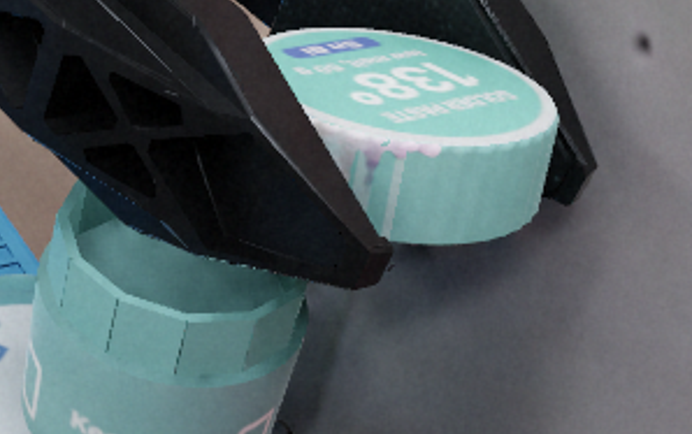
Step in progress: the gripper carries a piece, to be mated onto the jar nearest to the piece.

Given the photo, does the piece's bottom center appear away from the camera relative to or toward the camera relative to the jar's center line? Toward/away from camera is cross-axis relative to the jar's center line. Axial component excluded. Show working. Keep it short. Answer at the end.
Bottom at (380, 173), jar at (187, 234)
Gap along the axis ≈ 11.9 mm
Pushed straight on, it lands at (355, 249)
Its miss has a component of 31.7 px away from the camera
Scale that way ≈ 4.78 px/mm
Offset = 31.7 / 4.78 = 6.6 mm
Answer: Away

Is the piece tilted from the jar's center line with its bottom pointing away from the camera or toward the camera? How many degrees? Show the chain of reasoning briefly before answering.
If it were straight, the piece would be seen about 57° from end-on
It's seen about 67° from end-on
Its upper end leans 67 - 57 = 10° away from the camera, so its bottom points toward the camera
Answer: Toward, 10°

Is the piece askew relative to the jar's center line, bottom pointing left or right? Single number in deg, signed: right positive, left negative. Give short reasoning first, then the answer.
Bottom at (380, 173)
10 mm back along its center line: (394, 97)
If it were straight, that would be at (402, 105)
The difference has a component of 8.7 px left
At about 8.58 px/mm, that's 8.7 / 8.58 = 1.0 mm
Its upper end leans asin(1.0 / 10) = 6° that way, so its bottom points right
Answer: 6

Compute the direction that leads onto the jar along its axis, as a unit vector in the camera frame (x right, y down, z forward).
[-0.18, 0.81, 0.56]

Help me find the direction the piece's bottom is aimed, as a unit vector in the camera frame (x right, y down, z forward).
[-0.11, 0.91, 0.39]
